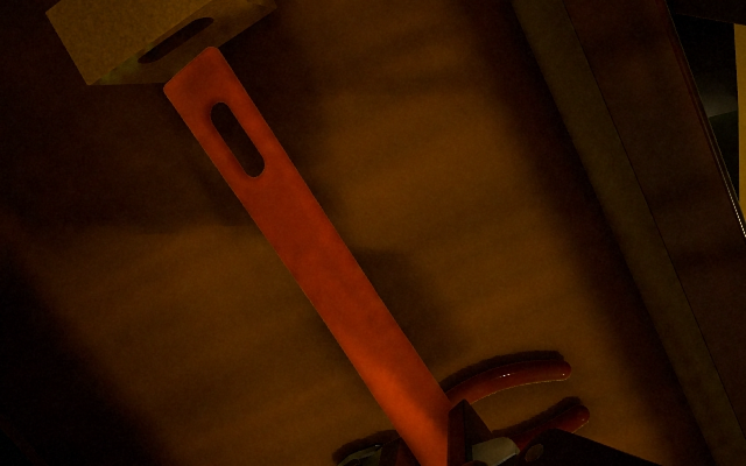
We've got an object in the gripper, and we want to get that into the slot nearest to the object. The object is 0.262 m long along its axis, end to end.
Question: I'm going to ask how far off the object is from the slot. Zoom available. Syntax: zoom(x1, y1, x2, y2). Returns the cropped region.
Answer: zoom(30, 0, 380, 350)
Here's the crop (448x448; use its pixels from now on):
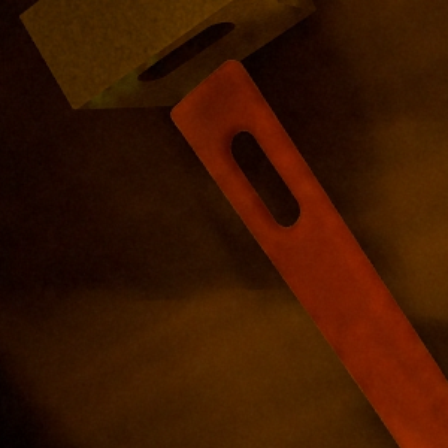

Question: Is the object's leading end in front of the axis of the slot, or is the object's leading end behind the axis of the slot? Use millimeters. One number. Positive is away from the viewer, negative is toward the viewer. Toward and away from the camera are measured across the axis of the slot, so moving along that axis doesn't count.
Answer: -7

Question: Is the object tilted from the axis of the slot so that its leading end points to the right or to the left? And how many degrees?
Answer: Left, 4°

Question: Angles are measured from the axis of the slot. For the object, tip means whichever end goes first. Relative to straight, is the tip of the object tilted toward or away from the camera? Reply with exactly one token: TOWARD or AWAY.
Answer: AWAY

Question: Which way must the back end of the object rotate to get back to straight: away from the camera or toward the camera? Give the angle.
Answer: Away from the camera, 7°
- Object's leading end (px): (201, 84)
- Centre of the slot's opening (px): (185, 52)
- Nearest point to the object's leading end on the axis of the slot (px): (206, 90)
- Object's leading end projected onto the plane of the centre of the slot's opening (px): (179, 45)
